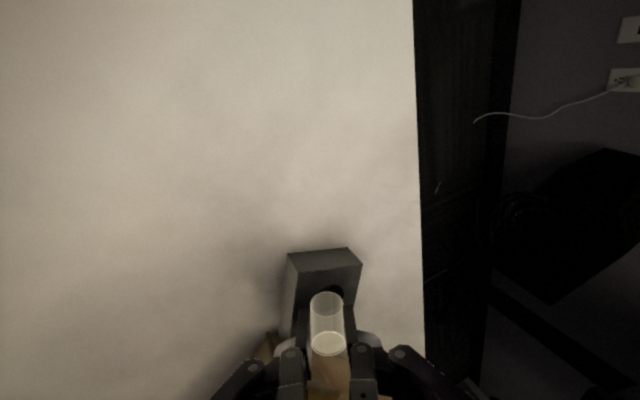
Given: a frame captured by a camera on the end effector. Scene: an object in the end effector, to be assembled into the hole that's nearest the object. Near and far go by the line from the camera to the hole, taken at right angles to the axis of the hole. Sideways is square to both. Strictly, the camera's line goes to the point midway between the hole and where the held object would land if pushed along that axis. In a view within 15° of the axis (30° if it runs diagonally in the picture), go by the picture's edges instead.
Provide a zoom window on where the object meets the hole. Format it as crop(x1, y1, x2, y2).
crop(280, 260, 400, 380)
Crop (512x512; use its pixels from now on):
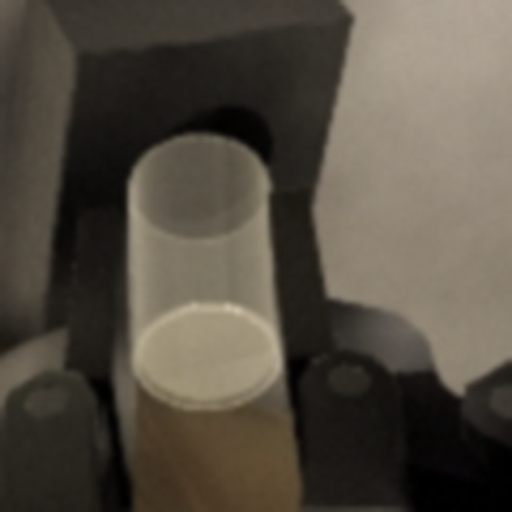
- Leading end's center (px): (199, 189)
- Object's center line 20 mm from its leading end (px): (203, 286)
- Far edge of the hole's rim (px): (234, 205)
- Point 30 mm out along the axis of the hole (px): (290, 293)
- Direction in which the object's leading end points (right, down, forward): [-0.01, -0.41, 0.91]
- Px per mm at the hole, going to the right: 5.8
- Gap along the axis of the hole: 0.72 cm
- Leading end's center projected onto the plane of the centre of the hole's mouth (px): (182, 161)

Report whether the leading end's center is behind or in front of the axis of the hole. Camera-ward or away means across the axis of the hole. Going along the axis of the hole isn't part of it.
In front
